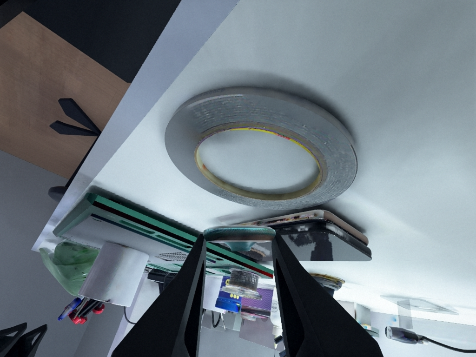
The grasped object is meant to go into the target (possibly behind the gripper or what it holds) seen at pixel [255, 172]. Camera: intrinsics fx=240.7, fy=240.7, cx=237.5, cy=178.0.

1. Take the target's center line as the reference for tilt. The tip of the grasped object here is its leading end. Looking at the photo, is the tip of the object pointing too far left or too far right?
It's pointing too far left.
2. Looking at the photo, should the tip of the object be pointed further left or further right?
It should be pointed further right.
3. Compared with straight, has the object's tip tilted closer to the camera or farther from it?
Closer to the camera.
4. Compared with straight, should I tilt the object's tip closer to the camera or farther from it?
Farther from the camera.
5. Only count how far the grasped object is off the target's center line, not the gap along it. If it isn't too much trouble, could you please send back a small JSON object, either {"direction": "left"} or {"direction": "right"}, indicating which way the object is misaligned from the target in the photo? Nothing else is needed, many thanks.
{"direction": "left"}
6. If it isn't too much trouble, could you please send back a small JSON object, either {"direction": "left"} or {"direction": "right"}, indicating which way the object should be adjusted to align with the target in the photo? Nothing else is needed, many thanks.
{"direction": "right"}
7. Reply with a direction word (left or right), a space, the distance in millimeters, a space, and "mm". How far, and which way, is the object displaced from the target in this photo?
left 2.6 mm
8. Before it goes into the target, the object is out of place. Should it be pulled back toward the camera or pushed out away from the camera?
Pulled back
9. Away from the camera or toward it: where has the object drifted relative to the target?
Away from it
